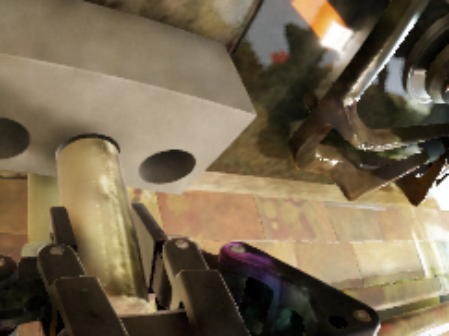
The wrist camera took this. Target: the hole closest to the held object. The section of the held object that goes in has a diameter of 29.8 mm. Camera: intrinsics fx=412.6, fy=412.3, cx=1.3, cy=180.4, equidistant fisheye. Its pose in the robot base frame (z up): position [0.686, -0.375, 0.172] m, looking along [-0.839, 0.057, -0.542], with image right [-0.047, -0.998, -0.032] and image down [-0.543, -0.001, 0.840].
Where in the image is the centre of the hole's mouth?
(88,154)
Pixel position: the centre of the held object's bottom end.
(88,161)
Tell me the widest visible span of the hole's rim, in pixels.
65 px
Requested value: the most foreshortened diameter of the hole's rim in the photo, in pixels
38 px
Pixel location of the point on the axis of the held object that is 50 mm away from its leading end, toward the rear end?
(101,249)
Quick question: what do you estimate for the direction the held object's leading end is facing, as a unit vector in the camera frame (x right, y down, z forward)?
[0.03, -0.72, 0.69]
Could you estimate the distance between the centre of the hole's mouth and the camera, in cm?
20.2 cm
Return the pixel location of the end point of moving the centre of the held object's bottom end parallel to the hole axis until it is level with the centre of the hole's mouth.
(86,149)
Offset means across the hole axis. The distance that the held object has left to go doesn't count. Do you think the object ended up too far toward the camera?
Yes
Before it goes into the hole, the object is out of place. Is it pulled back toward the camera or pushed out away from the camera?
Pulled back
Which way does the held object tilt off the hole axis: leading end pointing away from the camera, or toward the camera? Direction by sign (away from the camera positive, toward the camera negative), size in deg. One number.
10
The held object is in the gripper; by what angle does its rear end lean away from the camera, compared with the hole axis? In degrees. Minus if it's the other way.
-10
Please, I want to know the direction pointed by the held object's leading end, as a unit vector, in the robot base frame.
[-0.18, 0.01, -0.98]
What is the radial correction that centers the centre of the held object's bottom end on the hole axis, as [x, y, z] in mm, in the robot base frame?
[-4.0, -1.1, 0.0]
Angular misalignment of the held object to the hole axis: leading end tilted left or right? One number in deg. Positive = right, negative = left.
-3
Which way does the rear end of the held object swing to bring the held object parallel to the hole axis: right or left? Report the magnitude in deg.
left, 3°
